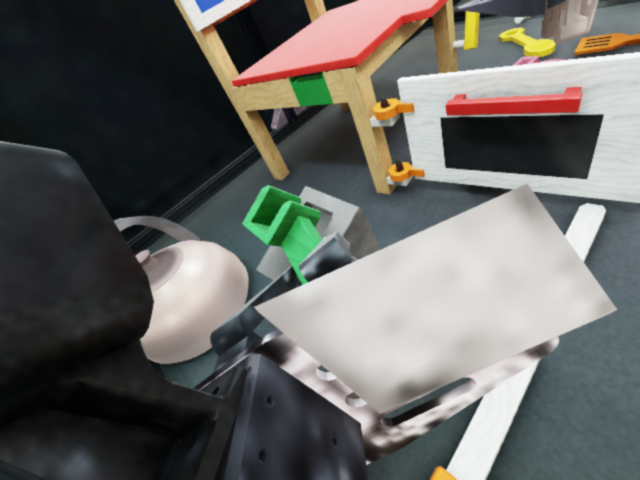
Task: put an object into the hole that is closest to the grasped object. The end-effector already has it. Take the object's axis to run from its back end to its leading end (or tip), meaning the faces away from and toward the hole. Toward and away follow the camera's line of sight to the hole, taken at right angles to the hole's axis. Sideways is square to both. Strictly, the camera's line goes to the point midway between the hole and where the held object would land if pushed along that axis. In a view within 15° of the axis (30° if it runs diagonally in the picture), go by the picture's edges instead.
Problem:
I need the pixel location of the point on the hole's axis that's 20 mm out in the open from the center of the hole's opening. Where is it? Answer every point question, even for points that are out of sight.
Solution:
(295, 215)
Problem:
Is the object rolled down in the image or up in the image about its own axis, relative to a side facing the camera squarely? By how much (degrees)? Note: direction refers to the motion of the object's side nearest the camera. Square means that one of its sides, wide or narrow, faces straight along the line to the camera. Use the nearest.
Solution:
20 degrees down
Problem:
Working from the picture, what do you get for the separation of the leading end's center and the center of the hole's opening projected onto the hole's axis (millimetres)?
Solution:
15
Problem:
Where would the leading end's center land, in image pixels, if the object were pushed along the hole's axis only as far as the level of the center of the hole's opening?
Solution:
(309, 230)
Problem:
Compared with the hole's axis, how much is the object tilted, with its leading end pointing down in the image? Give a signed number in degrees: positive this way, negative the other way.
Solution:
-13
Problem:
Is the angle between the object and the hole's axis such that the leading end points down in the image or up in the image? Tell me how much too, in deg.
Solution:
13 degrees up
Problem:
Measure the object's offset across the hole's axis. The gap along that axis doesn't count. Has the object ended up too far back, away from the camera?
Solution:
No
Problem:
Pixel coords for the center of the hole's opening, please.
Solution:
(308, 226)
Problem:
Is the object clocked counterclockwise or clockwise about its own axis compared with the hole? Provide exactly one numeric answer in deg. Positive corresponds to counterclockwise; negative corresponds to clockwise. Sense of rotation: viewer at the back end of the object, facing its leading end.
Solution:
-10
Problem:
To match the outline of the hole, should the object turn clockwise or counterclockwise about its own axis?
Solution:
Counterclockwise
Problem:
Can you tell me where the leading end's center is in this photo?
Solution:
(300, 222)
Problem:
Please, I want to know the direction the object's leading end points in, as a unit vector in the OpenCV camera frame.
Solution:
[0.45, 0.08, 0.89]
